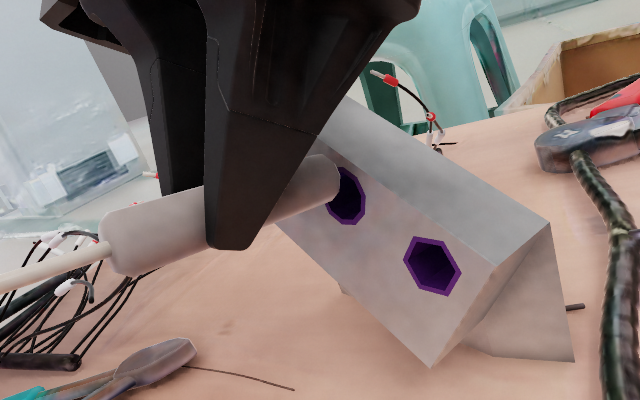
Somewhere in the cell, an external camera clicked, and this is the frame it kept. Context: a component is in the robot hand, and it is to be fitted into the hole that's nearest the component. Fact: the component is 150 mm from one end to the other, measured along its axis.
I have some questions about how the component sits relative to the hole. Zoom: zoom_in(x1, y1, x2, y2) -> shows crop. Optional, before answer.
zoom_in(170, 0, 440, 270)
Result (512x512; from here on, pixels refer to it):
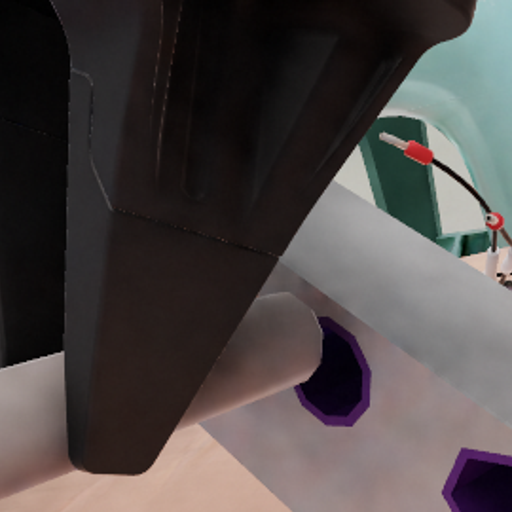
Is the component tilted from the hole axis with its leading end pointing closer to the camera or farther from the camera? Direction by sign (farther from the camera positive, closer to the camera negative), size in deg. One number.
1
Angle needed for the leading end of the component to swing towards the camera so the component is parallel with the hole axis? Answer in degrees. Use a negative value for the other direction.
1
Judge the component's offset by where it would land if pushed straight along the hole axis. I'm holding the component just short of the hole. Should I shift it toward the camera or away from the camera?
I should shift it away from the camera.
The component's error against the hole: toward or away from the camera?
Toward
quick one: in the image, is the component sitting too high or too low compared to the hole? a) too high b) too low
a
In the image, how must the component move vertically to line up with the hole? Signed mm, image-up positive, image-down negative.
-8.5 mm
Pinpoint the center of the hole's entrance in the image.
(326, 372)
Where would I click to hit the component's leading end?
(297, 334)
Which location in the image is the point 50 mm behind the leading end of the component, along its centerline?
(51, 415)
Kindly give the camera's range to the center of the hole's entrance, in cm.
15.8 cm
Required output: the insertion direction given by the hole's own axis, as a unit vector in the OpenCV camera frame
[0.71, -0.29, 0.64]
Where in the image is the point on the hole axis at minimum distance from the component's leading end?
(305, 381)
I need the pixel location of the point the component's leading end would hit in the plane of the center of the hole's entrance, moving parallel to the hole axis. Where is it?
(320, 325)
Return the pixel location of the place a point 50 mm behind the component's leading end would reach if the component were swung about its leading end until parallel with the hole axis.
(52, 422)
